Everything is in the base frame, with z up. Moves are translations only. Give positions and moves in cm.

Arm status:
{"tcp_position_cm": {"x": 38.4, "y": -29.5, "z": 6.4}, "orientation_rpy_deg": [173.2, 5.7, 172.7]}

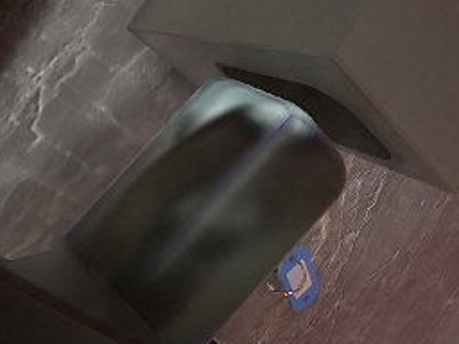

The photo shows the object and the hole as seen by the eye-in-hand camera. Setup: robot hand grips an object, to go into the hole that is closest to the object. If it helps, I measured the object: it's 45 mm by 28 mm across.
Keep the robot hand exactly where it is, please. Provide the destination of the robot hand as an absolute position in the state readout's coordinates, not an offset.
{"x": 38.4, "y": -29.5, "z": 6.4}
